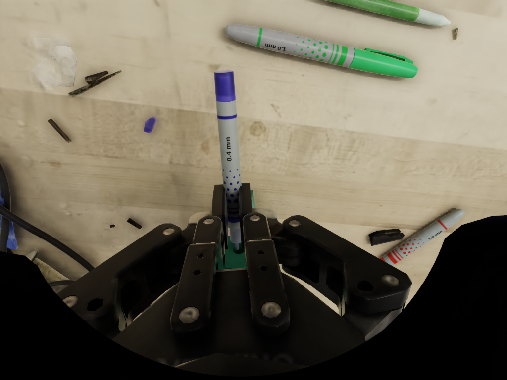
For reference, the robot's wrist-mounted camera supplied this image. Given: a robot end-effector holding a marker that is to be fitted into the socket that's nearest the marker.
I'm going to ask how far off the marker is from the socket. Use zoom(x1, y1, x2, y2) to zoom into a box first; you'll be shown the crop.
zoom(170, 200, 270, 300)
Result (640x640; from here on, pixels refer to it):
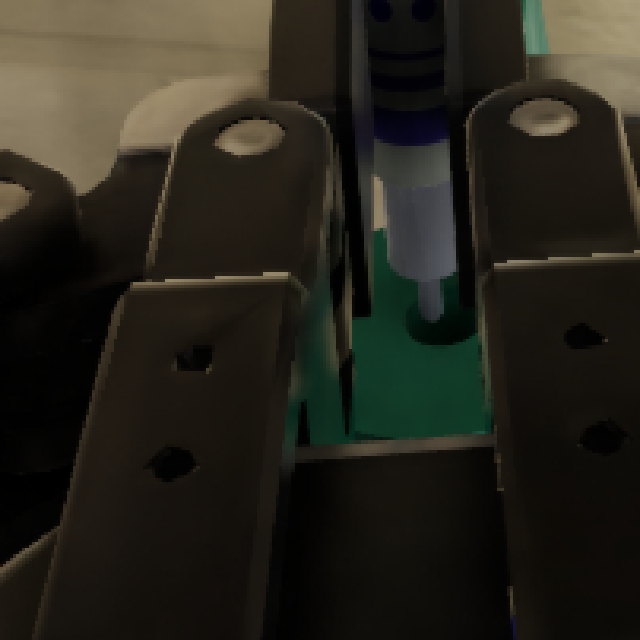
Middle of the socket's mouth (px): (446, 315)
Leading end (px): (432, 319)
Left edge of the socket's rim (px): (404, 326)
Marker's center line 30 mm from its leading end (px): (414, 77)
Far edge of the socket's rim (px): (439, 287)
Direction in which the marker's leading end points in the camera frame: [0.03, 0.88, 0.47]
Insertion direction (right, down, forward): [0.14, 0.84, 0.53]
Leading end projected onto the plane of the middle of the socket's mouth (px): (432, 319)
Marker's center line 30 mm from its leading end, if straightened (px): (379, 92)

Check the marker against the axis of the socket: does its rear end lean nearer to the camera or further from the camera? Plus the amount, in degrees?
Further, 3°

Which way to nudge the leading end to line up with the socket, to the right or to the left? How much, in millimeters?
Right, 1.5 mm

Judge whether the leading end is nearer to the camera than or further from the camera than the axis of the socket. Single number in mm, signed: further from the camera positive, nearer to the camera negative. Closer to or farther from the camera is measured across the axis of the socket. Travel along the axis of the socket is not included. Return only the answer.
0.0

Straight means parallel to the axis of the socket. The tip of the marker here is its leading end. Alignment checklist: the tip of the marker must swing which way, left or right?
right

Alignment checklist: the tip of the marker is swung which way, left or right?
left
